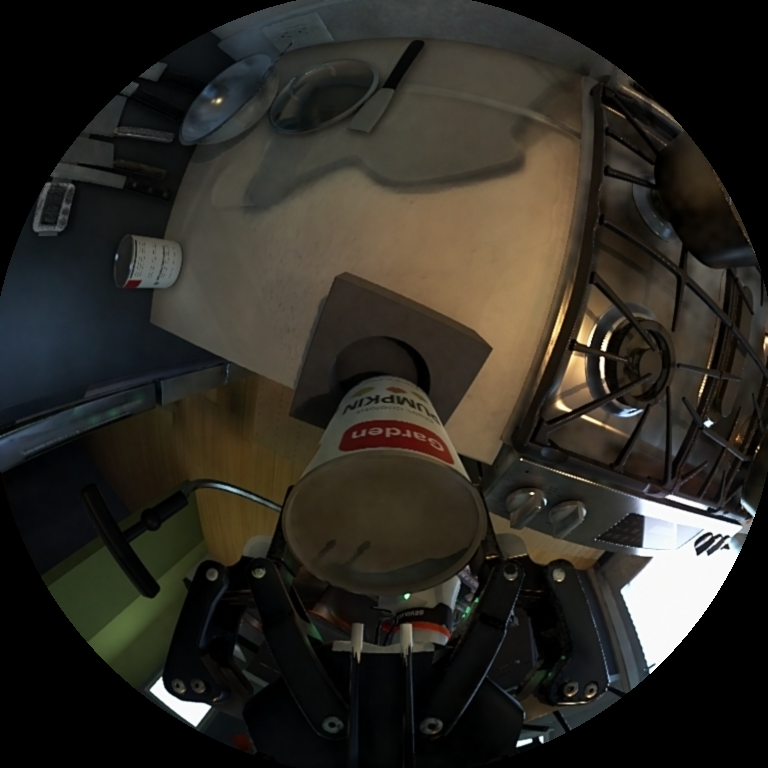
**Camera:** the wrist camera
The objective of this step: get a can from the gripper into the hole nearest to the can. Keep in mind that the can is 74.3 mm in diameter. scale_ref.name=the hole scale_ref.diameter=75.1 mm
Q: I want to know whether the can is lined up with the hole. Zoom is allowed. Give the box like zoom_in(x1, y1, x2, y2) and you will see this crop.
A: zoom_in(160, 220, 580, 640)
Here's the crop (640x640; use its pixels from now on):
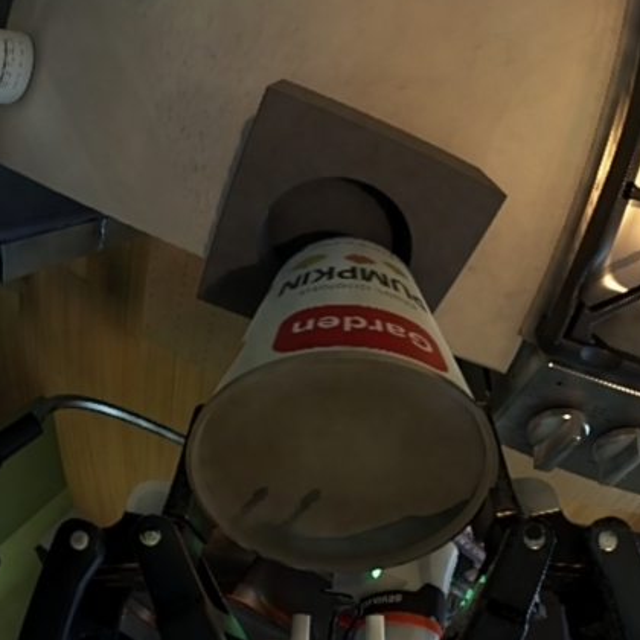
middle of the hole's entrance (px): (334, 251)
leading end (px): (344, 314)
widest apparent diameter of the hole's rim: 156 px
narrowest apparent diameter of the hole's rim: 138 px
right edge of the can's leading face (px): (421, 315)
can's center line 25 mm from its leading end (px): (343, 336)
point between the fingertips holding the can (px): (343, 405)
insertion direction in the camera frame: [0.01, -0.46, 0.89]
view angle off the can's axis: 22°
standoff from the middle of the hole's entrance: 16.9 mm
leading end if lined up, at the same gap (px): (333, 269)
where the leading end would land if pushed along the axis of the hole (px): (344, 294)
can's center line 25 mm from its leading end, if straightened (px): (343, 348)
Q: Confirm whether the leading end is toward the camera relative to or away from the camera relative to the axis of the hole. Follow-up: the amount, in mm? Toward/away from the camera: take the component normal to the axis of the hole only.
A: 24.2 mm away
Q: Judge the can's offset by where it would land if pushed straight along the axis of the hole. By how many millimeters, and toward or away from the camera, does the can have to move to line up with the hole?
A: 24.2 mm toward the camera.
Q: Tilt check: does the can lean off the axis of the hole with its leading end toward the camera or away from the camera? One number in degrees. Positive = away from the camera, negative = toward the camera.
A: 14
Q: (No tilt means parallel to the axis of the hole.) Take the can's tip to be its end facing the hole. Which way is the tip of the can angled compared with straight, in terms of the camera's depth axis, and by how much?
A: Away from the camera, 14°
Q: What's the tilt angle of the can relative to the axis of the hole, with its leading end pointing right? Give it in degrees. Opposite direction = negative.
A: 0
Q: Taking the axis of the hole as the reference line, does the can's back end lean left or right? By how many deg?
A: 0°
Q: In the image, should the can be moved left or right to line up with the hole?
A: Left
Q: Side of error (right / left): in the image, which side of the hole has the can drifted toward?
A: Right
